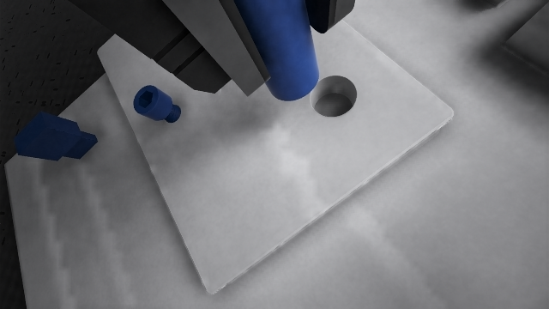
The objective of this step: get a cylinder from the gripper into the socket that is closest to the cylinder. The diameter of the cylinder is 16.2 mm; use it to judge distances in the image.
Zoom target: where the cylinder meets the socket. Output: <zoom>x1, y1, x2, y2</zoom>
<zoom>250, 0, 430, 180</zoom>
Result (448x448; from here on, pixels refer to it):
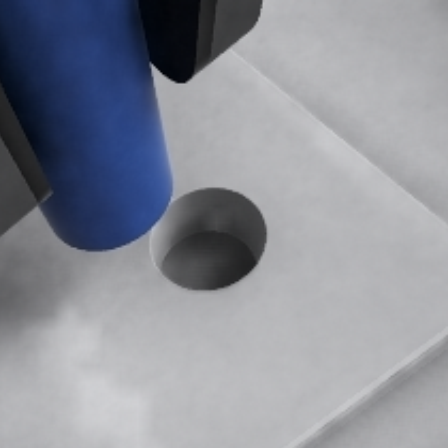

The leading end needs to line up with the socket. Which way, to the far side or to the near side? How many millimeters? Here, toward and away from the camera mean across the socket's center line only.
0.7 mm to the far side

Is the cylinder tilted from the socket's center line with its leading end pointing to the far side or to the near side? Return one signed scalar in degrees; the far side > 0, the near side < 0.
-5.8

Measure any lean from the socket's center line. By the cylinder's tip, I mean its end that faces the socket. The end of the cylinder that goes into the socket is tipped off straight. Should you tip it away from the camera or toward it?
away
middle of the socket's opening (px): [206, 237]
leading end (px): [108, 196]
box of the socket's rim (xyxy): [150, 188, 265, 289]
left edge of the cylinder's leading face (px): [47, 213]
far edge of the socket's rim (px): [197, 189]
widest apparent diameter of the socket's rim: 116 px
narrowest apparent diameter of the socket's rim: 100 px
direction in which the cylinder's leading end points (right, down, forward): [0.33, 0.30, 0.90]
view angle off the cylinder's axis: 40.3 degrees
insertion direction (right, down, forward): [0.27, 0.21, 0.94]
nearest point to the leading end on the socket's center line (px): [205, 165]
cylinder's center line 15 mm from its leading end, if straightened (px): [79, 110]
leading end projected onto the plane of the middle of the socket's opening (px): [129, 259]
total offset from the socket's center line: 11.9 mm
